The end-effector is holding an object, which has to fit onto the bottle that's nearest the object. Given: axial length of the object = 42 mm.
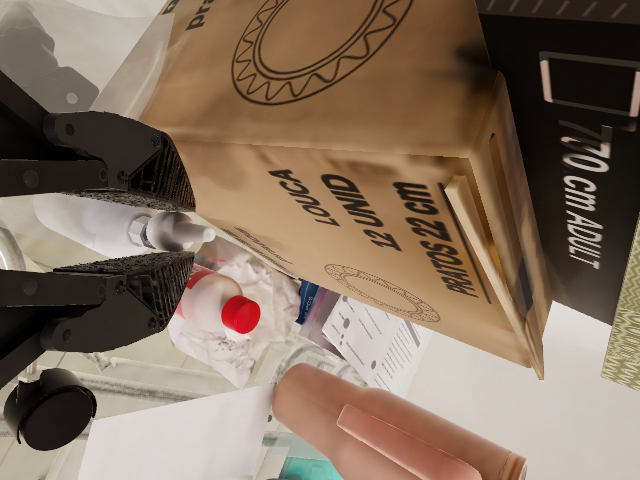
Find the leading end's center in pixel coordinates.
(165, 231)

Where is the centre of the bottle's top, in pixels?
(154, 234)

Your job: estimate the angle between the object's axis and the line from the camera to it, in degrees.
24

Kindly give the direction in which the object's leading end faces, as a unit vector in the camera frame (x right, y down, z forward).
[-0.72, -0.05, 0.70]

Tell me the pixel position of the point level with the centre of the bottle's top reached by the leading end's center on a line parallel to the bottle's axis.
(163, 230)

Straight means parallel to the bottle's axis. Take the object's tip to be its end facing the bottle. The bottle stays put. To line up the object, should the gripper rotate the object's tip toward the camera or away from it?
Rotate the tip 8° toward the camera.

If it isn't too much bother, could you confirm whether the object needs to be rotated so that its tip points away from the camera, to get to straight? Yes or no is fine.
No

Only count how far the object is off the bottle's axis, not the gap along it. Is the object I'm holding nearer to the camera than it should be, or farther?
It's farther than it should be.

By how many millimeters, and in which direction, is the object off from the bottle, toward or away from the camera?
4 mm away from the camera

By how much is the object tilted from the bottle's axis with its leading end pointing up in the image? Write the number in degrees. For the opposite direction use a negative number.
-6

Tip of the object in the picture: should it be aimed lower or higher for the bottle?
higher

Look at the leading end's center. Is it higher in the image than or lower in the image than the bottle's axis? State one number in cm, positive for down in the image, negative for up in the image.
-0.3

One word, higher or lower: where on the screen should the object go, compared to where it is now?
lower
